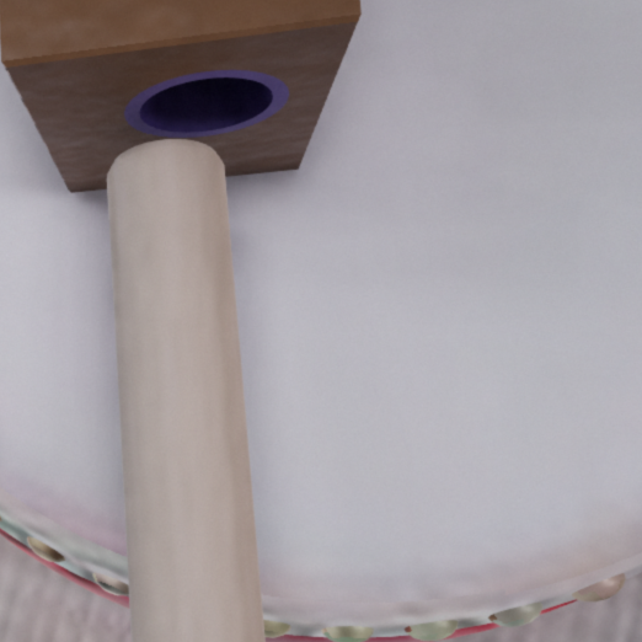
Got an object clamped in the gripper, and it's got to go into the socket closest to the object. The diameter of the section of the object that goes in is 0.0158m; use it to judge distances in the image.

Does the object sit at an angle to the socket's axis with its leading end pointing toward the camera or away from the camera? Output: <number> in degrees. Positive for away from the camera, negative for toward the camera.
8

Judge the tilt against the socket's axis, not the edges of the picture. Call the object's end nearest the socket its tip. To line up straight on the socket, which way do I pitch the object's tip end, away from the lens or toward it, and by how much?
Toward the lens, 8°

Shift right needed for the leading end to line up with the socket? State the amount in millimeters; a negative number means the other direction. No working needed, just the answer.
5.8

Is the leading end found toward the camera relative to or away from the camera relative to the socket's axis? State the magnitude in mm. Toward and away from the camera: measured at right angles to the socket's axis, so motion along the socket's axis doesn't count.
4.3 mm away
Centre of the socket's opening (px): (205, 107)
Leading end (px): (164, 161)
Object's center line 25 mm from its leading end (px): (176, 339)
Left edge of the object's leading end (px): (108, 167)
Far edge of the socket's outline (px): (205, 131)
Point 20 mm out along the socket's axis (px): (215, 259)
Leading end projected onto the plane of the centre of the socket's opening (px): (161, 125)
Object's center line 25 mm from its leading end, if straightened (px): (176, 344)
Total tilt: 8 deg
